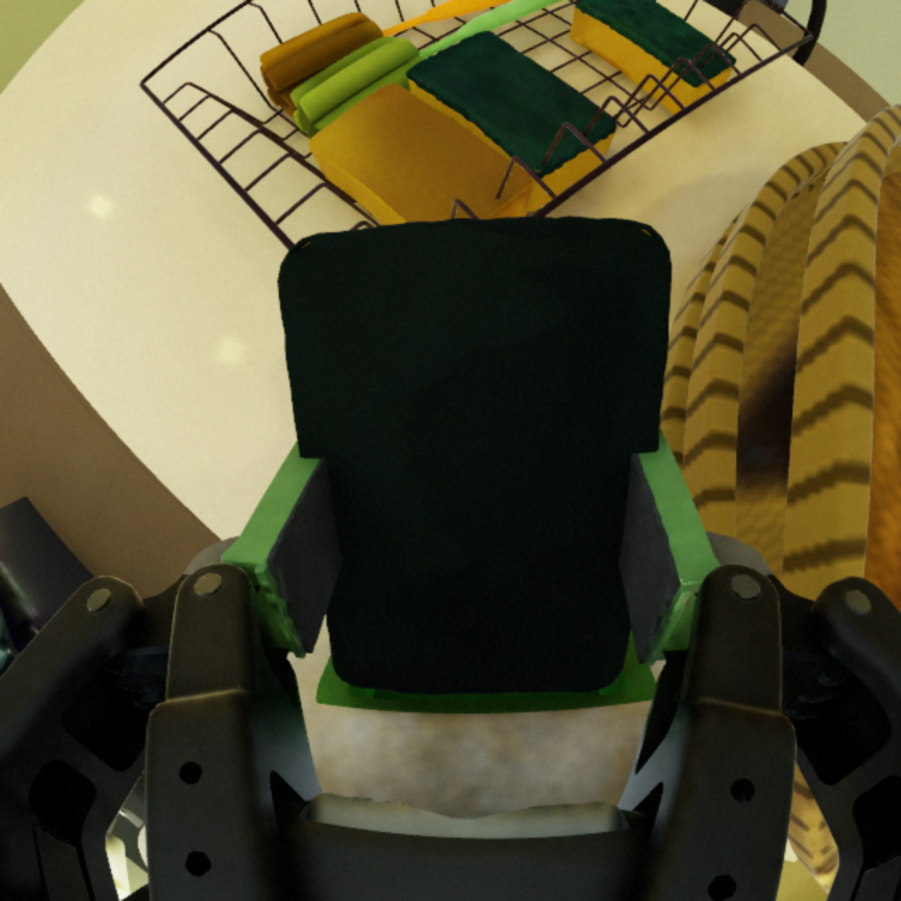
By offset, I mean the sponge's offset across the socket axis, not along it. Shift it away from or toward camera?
Away

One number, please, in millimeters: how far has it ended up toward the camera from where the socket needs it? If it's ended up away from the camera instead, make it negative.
+2.9 mm

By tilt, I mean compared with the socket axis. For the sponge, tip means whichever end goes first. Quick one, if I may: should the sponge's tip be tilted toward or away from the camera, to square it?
Toward

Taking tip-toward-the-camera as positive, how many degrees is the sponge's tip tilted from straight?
-2 degrees

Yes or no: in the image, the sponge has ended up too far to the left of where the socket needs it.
Yes

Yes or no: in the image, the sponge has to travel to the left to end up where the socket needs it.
No
